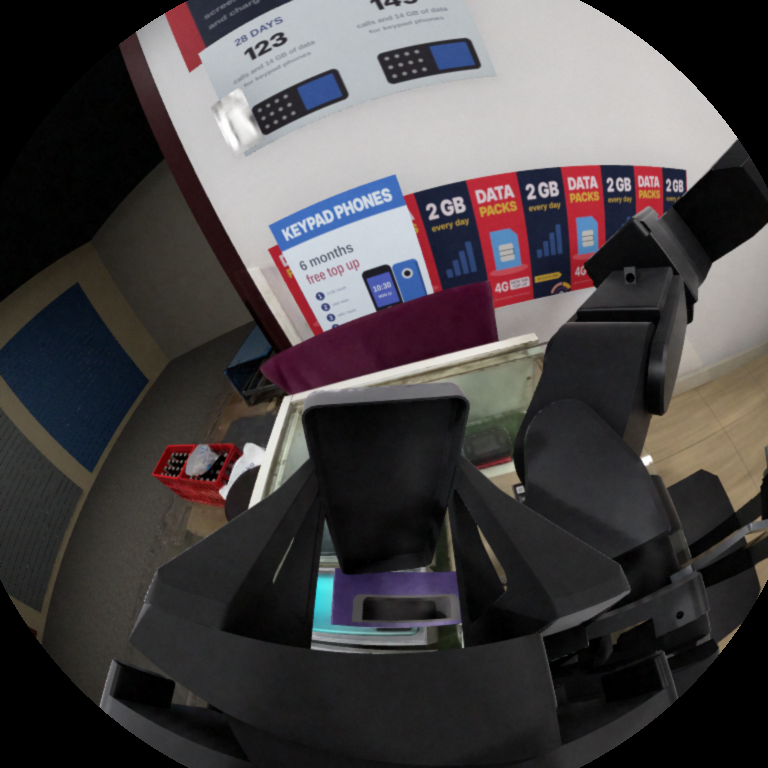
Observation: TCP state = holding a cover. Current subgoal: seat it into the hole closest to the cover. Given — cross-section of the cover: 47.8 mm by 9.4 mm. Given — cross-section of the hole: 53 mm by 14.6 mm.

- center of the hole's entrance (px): [408, 609]
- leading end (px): [386, 564]
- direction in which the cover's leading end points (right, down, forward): [0.00, 0.85, 0.52]
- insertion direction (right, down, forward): [-0.17, 0.71, 0.68]
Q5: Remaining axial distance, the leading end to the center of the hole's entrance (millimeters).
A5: Unclear from nearly end-on: probably 5 to 25 mm. A look from the side would help.
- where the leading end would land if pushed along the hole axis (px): [380, 570]
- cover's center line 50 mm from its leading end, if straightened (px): [408, 541]
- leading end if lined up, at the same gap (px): [416, 607]
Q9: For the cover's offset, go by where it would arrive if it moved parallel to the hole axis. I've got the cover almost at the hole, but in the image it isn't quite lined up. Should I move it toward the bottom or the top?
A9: bottom
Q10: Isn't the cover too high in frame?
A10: Yes
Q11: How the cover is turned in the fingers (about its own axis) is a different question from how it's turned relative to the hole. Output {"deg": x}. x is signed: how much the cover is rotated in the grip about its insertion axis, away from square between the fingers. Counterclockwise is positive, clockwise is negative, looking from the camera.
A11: {"deg": 6}
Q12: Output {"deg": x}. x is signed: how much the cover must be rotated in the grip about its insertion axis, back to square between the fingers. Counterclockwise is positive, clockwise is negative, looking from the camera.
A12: {"deg": -6}
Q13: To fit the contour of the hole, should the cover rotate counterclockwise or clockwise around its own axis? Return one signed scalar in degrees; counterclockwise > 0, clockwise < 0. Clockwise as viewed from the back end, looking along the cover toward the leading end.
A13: -6
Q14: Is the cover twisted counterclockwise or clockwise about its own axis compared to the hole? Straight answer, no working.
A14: counterclockwise
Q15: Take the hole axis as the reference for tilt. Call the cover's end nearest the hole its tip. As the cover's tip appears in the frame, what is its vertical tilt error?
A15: Tip tilted down
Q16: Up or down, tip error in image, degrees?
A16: Down 13°
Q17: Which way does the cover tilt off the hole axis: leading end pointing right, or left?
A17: right
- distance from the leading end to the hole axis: 30 mm
